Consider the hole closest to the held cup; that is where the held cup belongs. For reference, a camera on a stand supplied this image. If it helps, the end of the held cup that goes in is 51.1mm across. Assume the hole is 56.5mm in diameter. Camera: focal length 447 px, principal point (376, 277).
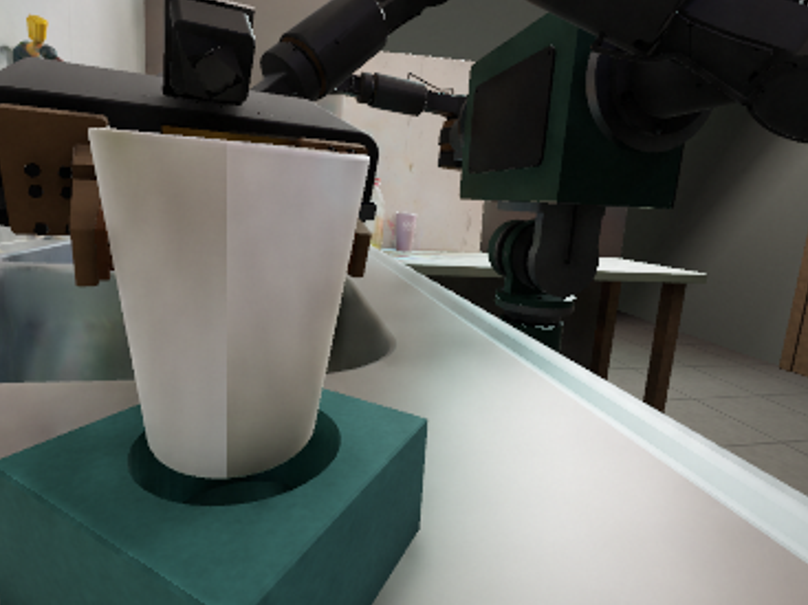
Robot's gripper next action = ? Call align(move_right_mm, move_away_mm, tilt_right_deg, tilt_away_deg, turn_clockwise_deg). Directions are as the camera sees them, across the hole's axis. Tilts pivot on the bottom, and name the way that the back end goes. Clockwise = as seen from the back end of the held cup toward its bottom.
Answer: align(1.5, 0.5, -1, 6, 0)

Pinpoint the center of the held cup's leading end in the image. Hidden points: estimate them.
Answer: (235, 424)

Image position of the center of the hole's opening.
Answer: (241, 438)

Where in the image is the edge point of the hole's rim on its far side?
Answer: (240, 396)

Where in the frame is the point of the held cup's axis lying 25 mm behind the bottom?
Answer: (237, 342)

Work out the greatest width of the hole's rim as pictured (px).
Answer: 215 px

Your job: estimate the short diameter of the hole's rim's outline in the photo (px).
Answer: 107 px

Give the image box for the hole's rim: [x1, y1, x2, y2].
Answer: [127, 395, 340, 505]

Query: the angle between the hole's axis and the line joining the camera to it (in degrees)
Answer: 60.7°

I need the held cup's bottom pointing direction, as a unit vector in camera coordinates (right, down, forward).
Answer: [-0.10, 0.96, 0.26]

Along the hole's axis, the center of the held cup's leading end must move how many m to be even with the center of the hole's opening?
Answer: 0.005 m

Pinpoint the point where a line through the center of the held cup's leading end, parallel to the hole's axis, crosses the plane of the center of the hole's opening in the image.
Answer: (235, 440)
